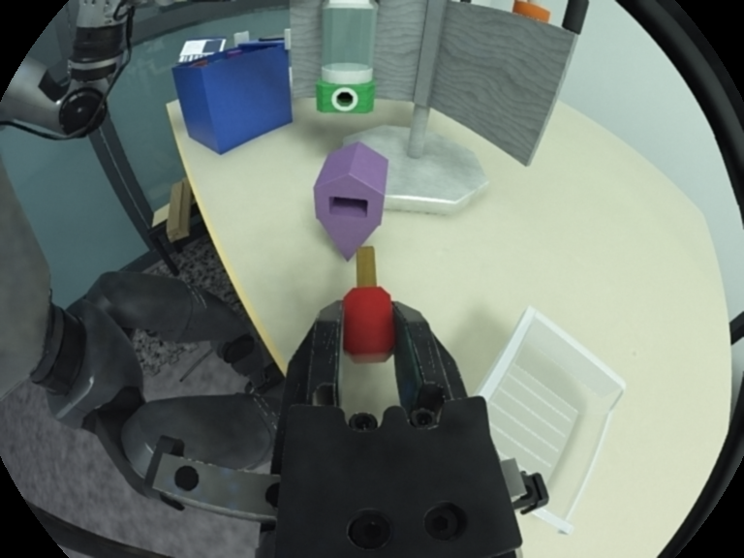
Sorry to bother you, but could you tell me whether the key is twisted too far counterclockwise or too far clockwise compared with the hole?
Counterclockwise
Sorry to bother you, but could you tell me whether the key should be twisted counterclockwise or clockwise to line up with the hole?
Clockwise
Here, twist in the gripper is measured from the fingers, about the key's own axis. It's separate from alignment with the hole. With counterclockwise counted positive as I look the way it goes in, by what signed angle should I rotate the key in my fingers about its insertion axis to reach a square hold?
-5.8°
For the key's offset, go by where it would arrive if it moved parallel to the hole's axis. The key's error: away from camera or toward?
Toward the camera.
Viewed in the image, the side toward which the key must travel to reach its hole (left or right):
Left
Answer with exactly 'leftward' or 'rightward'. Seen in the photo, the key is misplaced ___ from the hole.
rightward
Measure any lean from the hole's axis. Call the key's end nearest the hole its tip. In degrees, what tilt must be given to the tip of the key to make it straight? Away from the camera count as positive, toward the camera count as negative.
-4.3°
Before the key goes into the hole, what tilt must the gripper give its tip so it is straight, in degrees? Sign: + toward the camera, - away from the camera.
+4.3°
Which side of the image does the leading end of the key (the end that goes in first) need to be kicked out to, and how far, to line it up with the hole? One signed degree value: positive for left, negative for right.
-7.1°
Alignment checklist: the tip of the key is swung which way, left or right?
left
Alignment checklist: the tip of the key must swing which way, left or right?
right
